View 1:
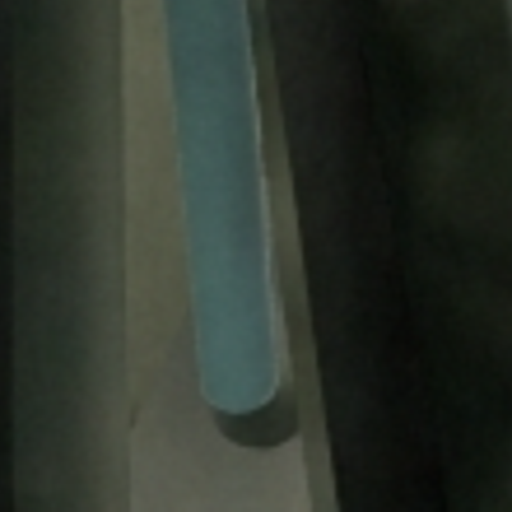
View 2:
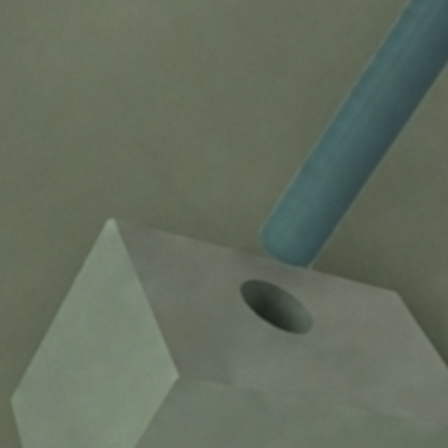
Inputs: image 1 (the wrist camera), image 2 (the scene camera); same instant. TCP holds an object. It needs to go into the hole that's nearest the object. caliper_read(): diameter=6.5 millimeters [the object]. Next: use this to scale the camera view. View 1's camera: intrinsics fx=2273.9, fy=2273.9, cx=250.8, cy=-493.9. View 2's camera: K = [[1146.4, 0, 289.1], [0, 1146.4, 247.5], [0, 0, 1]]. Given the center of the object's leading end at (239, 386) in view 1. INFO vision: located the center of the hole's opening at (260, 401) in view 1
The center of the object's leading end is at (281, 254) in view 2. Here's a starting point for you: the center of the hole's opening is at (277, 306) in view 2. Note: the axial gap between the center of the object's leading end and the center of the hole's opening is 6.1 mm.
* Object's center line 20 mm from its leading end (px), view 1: (225, 226)
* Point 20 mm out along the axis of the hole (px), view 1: (249, 259)
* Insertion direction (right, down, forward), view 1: [0.05, 0.81, 0.58]
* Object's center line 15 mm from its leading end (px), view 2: (358, 137)
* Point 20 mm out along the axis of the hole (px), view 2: (372, 156)
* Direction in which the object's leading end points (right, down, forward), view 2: [-0.52, 0.78, 0.34]
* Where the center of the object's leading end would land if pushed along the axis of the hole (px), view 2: (254, 298)
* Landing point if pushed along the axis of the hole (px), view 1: (243, 428)
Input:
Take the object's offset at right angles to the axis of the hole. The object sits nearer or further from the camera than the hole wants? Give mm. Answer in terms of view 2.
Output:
Nearer, 1.3 mm.
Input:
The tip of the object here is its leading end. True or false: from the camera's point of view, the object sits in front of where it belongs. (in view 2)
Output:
True
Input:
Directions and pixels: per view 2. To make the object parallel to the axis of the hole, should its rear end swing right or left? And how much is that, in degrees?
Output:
1° left
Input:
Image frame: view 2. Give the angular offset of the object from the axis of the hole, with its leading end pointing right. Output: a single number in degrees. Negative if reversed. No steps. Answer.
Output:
-1
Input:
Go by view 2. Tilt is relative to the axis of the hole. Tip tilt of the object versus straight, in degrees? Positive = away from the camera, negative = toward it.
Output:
-3°
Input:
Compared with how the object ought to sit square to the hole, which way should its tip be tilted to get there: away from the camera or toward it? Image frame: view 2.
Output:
Away from the camera
